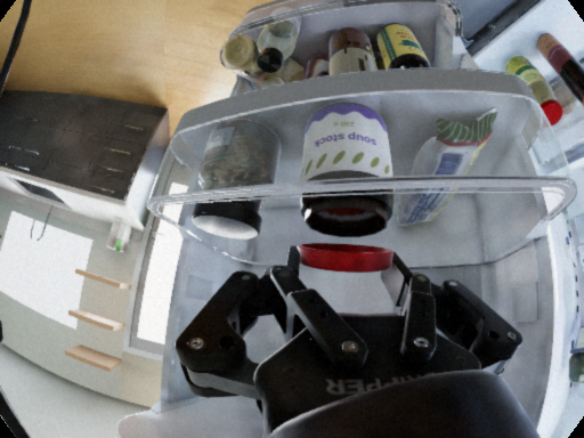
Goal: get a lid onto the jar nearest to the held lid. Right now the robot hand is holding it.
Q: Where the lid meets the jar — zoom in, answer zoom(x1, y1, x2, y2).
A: zoom(260, 170, 410, 320)
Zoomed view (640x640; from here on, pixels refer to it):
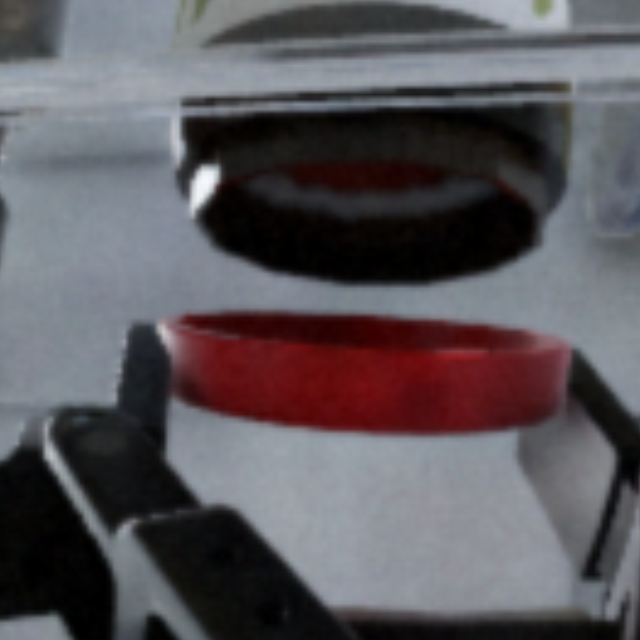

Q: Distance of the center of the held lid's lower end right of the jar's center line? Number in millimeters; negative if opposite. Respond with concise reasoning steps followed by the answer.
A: Leading end at (365, 329), jar at (369, 233)
Gap along the axis ≈ 15.8 mm
Pushed straight on, it lands at (370, 234)
Its miss has a component of 0.8 px right
Scale that way ≈ 6.21 px/mm
Offset = 0.8 / 6.21 = 0.1 mm
Final answer: 0.1

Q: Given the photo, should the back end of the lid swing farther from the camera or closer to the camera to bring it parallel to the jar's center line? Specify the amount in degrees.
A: 20° closer
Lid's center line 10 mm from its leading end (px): (361, 392)
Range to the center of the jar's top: 16.7 cm
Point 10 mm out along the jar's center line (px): (366, 293)
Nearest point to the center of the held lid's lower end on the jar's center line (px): (364, 328)
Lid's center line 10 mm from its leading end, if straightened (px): (361, 391)
